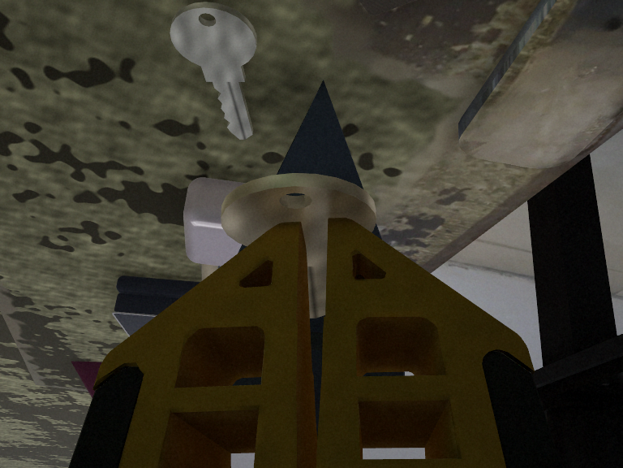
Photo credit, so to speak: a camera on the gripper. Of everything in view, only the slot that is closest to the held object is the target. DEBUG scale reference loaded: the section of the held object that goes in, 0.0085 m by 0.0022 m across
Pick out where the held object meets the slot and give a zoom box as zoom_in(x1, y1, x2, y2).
zoom_in(260, 250, 380, 370)
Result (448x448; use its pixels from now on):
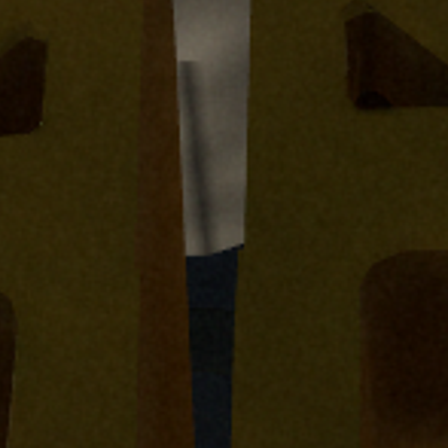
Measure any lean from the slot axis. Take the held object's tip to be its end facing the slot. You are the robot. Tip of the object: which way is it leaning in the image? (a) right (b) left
a
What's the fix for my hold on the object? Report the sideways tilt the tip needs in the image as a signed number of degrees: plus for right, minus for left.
-6°
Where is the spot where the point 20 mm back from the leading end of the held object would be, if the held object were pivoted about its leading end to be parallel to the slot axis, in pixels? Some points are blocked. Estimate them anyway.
(224, 113)
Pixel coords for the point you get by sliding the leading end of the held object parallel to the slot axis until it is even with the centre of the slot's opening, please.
(180, 328)
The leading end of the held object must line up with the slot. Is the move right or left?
Right
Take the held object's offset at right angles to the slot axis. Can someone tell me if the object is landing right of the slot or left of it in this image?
It's landing left of it.
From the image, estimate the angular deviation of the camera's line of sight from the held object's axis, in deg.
18°
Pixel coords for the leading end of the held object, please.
(198, 237)
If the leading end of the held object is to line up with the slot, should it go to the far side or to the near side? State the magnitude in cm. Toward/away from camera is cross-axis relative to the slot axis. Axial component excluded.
Near side, 0.06 cm
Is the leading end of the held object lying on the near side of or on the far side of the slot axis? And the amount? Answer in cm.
Far side, 0.06 cm
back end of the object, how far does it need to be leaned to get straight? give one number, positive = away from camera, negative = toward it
+3°
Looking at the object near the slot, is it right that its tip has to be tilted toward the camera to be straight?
Yes
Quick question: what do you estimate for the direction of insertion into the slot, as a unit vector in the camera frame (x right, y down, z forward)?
[-0.07, 0.45, 0.89]
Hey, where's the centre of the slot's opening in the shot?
(190, 339)
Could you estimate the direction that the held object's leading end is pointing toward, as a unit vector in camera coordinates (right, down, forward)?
[0.05, 0.43, 0.90]
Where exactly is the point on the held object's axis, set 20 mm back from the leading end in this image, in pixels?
(181, 121)
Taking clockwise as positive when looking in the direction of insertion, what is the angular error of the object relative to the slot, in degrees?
-3°
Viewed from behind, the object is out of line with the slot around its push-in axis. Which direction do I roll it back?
Clockwise
